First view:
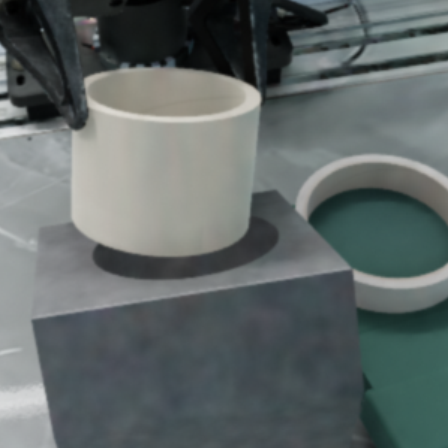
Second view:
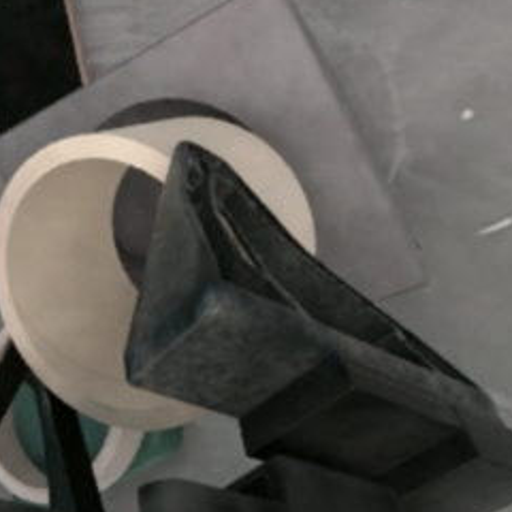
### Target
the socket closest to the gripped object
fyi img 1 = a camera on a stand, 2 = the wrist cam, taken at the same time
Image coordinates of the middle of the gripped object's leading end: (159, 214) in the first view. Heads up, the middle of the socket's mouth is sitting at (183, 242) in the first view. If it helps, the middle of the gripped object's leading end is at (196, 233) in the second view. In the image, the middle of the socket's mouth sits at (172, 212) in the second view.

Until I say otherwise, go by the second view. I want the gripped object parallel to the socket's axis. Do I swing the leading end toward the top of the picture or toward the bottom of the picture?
Up
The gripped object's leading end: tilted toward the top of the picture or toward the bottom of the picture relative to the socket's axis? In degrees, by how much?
Down, 2 degrees
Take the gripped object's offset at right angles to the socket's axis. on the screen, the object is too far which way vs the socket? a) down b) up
a
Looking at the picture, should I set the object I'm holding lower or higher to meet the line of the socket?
higher
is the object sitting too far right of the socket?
yes
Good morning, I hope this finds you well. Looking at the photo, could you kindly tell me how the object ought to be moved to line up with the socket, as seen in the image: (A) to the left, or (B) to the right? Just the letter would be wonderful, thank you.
A
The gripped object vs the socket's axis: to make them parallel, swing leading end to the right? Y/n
No
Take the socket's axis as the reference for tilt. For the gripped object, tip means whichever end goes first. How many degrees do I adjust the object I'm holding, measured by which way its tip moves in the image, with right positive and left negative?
-13°
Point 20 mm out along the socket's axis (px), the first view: (177, 200)
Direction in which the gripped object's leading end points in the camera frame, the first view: [-0.01, 0.93, 0.37]
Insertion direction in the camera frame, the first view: [0.16, 0.96, 0.23]
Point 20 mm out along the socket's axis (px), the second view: (157, 228)
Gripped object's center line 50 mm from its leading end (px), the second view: (120, 276)
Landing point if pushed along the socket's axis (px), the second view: (202, 223)
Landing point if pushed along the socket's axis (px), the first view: (162, 239)
